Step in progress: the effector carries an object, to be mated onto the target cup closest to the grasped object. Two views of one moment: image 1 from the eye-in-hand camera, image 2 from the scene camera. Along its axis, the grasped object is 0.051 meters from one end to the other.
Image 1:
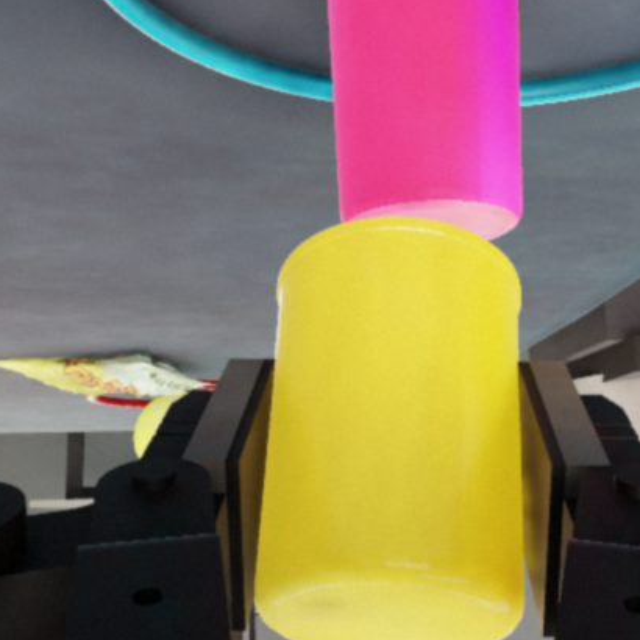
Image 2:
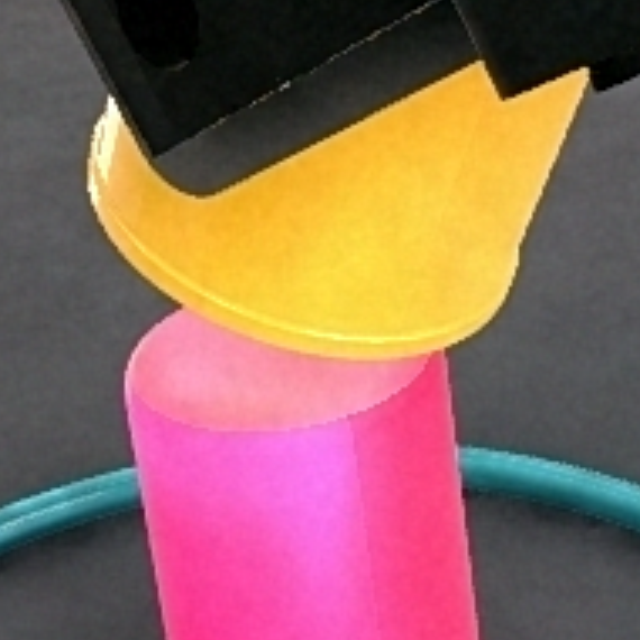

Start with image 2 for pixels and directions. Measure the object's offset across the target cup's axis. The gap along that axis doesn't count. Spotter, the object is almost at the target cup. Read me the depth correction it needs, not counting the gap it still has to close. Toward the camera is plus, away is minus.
+4 mm
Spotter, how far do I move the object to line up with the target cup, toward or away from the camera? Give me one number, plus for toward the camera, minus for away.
+4 mm
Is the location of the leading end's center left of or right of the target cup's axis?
Right
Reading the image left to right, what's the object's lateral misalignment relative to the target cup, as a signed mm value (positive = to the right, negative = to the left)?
+4 mm
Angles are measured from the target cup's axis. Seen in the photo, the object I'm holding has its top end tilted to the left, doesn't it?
No
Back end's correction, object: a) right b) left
b
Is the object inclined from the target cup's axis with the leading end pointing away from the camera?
Yes
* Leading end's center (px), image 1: [398, 293]
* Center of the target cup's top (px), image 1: [431, 229]
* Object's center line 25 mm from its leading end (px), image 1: [393, 437]
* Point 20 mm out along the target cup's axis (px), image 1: [436, 356]
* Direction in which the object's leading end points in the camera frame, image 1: [0.05, -0.81, 0.59]
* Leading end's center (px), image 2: [305, 210]
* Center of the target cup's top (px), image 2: [280, 342]
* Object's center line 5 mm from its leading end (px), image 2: [320, 162]
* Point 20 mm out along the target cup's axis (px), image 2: [248, 122]
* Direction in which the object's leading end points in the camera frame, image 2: [-0.26, 0.64, 0.72]
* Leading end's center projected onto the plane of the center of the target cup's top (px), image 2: [318, 315]
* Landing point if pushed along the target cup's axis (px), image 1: [396, 230]
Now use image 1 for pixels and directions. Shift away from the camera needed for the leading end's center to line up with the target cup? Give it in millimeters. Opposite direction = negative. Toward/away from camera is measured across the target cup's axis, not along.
0
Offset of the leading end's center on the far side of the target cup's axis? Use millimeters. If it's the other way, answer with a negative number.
0
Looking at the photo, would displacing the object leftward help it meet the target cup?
No
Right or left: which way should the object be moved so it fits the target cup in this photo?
right
